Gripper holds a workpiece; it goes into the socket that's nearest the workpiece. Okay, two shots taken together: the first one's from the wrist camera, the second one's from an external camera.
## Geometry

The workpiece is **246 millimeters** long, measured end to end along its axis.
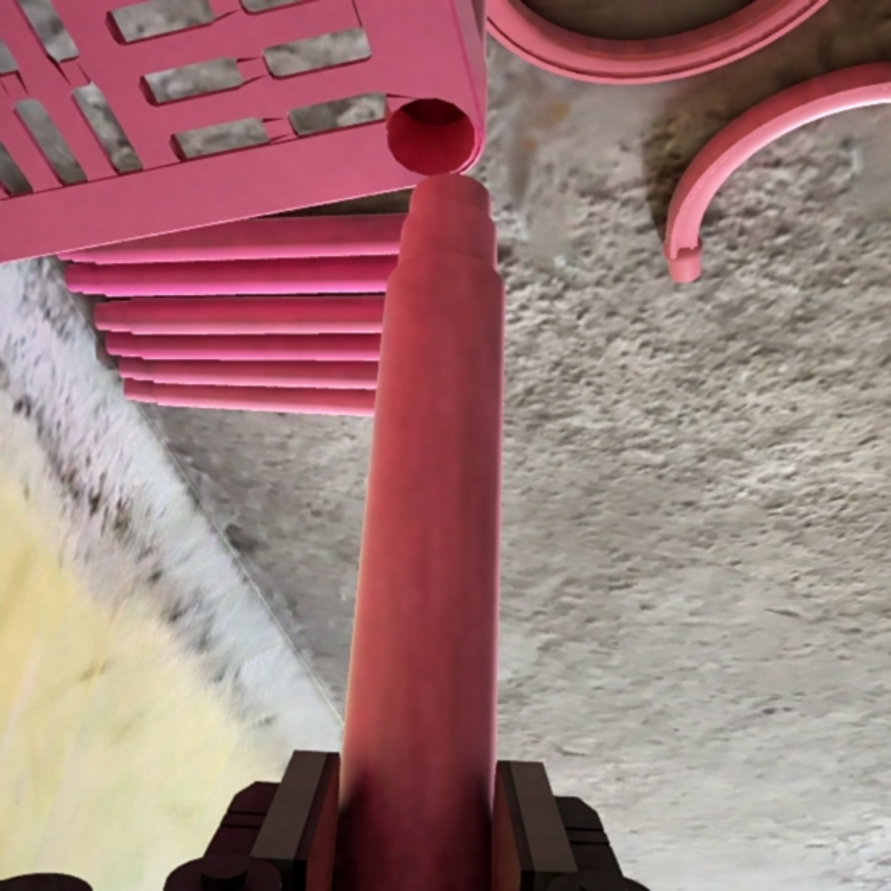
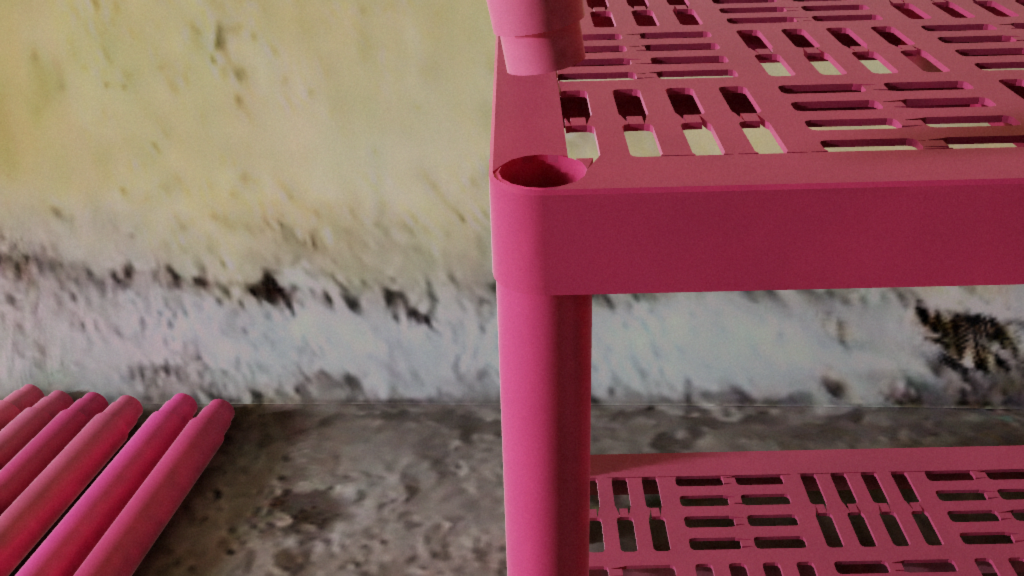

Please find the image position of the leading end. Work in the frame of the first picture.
(451, 202)

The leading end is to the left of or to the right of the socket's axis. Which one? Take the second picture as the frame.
Right

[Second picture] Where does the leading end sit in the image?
(546, 63)

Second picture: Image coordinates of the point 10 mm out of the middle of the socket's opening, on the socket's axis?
(542, 132)

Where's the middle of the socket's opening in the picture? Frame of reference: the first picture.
(430, 137)

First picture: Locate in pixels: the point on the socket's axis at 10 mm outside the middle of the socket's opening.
(428, 162)

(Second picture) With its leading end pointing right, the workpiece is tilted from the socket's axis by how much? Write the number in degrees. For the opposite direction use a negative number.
10

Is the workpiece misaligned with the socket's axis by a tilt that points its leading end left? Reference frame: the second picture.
No

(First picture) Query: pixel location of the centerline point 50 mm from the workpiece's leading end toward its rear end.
(440, 394)

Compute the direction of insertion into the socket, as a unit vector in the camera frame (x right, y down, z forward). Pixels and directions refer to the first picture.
[0.04, -0.77, 0.64]

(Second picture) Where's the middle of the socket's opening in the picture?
(542, 171)

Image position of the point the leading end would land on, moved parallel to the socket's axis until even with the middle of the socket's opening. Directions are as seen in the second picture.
(547, 181)

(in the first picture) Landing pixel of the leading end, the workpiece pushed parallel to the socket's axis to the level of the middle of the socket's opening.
(455, 129)

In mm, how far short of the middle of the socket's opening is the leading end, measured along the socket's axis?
28.5 mm

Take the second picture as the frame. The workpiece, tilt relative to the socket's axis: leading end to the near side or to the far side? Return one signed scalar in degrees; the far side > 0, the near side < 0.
-2

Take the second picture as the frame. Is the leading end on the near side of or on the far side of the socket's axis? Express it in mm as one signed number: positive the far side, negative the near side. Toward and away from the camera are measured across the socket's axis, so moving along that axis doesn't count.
-6.4

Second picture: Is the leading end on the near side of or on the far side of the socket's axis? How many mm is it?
Near side, 6.4 mm

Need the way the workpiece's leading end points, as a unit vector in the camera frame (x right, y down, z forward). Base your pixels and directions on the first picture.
[0.05, -0.87, 0.49]

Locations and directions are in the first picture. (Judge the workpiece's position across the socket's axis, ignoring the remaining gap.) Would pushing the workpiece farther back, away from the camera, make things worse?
No

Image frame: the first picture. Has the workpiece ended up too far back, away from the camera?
No
